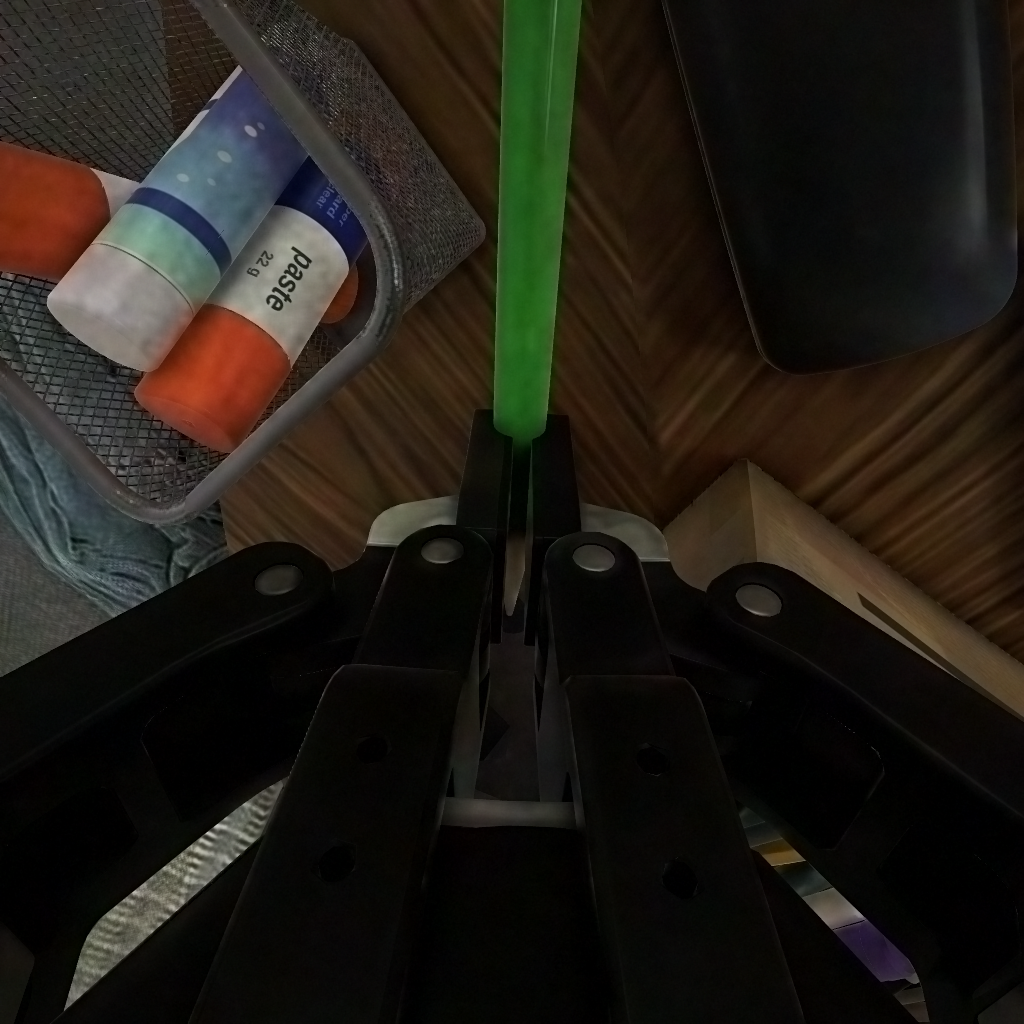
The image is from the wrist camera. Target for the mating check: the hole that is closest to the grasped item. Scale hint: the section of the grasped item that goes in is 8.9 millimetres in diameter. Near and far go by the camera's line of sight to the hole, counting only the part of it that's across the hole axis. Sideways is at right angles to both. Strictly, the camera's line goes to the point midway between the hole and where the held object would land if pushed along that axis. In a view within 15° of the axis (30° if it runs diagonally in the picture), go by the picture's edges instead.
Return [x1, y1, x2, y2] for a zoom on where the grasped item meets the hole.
[410, 450, 630, 670]
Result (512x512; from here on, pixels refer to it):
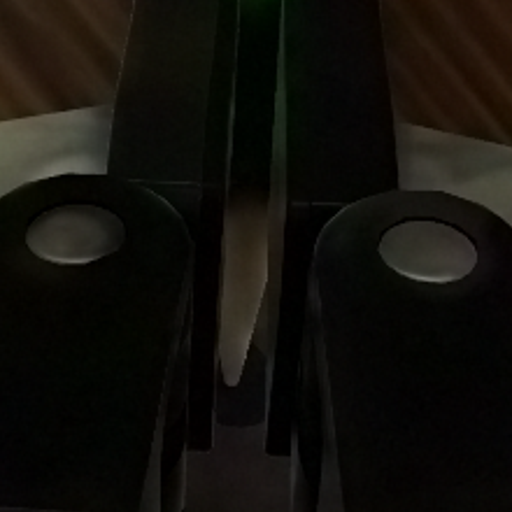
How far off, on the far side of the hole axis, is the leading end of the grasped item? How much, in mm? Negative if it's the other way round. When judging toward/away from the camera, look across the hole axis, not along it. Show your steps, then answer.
Leading end at (231, 381), hole at (214, 369)
Gap along the axis ≈ 2.9 mm
Pushed straight in, it lands at (217, 401)
Its miss has a component of 25.1 px towards the camera
Scale that way ≈ 7.03 px/mm
Offset = 25.1 / 7.03 = 3.6 mm
Final answer: -3.6
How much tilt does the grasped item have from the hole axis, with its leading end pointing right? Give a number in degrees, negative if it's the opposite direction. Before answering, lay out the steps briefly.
Leading end at (231, 381)
30 mm back along its center line: (246, 100)
If it were straight, that would be at (394, 134)
The difference has a component of 141.5 px left
At about 12.69 px/mm, that's 141.5 / 12.69 = 11.2 mm
Its tail end leans asin(11.2 / 30) = 22° that way, so its leading end points right
Final answer: 22
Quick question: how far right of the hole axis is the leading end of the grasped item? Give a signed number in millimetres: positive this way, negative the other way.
1.8
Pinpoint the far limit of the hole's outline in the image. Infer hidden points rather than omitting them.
(239, 332)
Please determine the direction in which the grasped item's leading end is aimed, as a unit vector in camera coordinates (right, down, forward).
[-0.04, 0.82, 0.57]
